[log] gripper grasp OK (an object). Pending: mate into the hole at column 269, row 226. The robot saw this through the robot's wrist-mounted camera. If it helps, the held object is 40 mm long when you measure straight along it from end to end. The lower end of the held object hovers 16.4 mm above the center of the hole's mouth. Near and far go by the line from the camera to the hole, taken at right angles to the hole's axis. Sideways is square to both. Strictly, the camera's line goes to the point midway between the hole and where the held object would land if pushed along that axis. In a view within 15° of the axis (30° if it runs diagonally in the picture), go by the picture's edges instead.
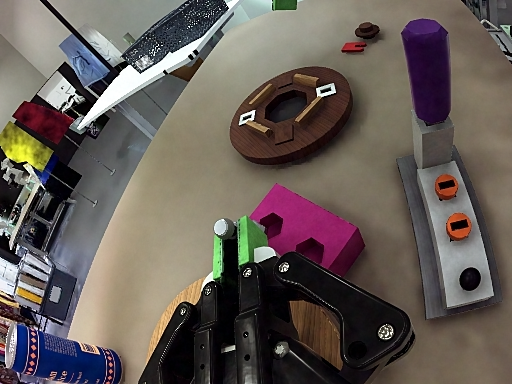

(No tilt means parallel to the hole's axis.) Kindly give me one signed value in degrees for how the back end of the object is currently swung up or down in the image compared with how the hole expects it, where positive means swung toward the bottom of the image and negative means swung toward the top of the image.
+10.1°
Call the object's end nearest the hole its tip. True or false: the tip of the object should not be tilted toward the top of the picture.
True
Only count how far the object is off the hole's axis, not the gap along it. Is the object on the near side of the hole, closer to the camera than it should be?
Yes
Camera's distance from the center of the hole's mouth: 19.3 cm
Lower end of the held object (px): (254, 236)
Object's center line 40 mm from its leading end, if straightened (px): (219, 209)
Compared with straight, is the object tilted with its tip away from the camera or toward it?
It's tilted with its tip away from the camera.
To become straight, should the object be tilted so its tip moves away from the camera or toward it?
It should be tilted so its tip moves toward the camera.
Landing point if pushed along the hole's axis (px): (265, 245)
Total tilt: 15.9 degrees
